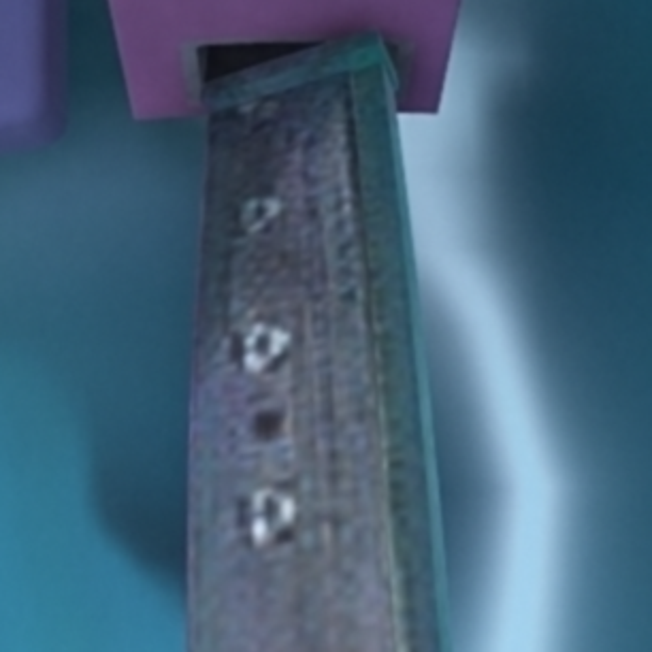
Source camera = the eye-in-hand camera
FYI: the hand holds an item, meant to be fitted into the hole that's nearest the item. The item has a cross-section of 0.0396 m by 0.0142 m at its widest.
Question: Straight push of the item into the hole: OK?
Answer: Not yet. Turn the item 22 degrees clockwise, as seen from its rear end. Then push it straight in.

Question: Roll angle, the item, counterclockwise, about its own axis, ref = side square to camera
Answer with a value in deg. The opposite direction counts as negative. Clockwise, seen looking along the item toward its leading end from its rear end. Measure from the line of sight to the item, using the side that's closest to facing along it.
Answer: 21
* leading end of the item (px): [297, 76]
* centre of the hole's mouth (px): [297, 70]
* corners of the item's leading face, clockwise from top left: [199, 82], [376, 26], [396, 74], [228, 123]
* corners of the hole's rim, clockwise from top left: [195, 45], [398, 43], [391, 98], [202, 101]
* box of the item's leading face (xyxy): [199, 26, 396, 123]
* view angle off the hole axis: 40 degrees
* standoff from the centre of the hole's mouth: 2.1 mm
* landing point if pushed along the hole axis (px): [297, 70]
